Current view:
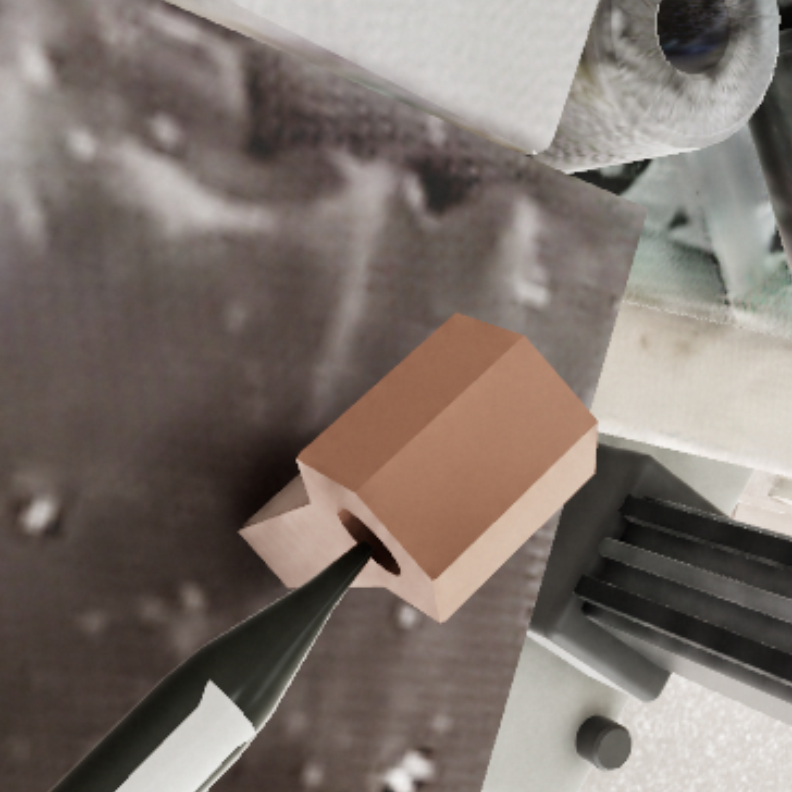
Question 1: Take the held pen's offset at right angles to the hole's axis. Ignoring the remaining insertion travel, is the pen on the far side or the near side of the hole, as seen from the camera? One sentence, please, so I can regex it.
It is on the near side.
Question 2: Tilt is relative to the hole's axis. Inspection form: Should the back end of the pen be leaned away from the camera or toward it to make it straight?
The back end should be leaned 4.8° away from the camera.
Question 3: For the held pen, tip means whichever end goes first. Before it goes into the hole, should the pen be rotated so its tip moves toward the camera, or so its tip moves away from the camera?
It should be rotated so its tip moves toward the camera.
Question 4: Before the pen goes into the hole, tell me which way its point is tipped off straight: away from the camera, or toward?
Away
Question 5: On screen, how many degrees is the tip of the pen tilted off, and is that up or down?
2.1°, up
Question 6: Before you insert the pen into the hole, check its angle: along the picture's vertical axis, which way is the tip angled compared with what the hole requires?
Up
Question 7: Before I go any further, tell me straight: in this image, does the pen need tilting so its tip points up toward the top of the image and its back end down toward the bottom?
No
